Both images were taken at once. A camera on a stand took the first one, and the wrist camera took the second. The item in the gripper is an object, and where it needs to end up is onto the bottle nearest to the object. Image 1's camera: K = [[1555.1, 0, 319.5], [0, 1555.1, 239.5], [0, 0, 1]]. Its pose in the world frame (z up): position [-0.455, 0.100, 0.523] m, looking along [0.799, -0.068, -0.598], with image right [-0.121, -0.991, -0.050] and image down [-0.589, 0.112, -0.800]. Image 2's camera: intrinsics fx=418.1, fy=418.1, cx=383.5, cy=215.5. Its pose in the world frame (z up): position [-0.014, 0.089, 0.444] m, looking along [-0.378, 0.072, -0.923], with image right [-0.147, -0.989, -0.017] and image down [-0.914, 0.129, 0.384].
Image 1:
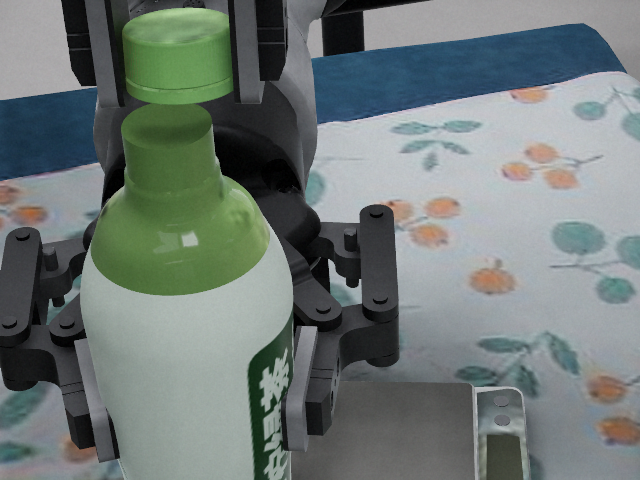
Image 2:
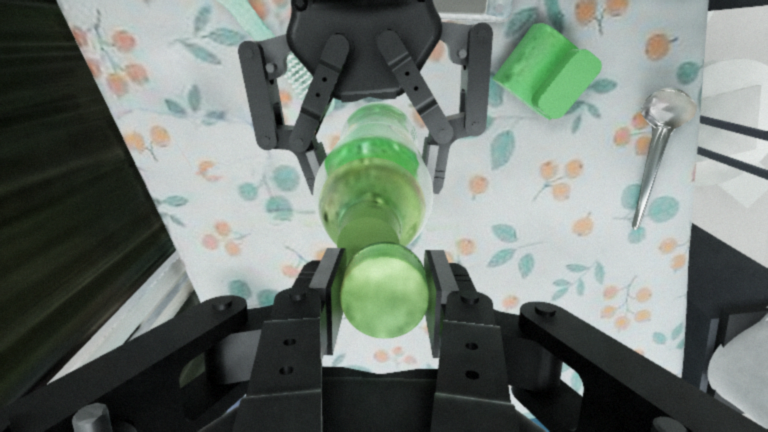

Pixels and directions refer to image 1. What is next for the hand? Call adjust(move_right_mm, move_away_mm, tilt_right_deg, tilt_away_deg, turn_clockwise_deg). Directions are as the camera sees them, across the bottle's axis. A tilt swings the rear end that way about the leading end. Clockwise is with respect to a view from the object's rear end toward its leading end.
adjust(-5.9, 7.1, -2, -10, 0)

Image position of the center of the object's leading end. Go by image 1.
[183, 84]

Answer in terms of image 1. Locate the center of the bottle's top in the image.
[166, 124]

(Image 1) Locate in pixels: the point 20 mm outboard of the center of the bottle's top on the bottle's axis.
[158, 61]

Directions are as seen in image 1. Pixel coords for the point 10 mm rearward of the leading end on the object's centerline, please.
[180, 48]

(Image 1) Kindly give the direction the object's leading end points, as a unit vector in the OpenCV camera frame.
[0.04, 0.89, 0.44]

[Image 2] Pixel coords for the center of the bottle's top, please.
[368, 246]

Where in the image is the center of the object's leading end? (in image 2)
[385, 280]

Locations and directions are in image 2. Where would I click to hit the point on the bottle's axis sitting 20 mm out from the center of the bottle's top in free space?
[365, 271]

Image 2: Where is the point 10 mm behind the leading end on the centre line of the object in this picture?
[384, 291]

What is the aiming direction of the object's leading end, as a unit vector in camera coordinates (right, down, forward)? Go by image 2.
[0.01, -0.21, 0.98]

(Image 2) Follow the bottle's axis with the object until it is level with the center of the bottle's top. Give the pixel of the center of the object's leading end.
[385, 259]

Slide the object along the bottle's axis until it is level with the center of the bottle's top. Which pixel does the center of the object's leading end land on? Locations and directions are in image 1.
[189, 135]

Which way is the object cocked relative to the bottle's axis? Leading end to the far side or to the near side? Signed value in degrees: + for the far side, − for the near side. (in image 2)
10

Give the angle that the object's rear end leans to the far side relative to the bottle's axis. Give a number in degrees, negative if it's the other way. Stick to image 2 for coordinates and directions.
-10
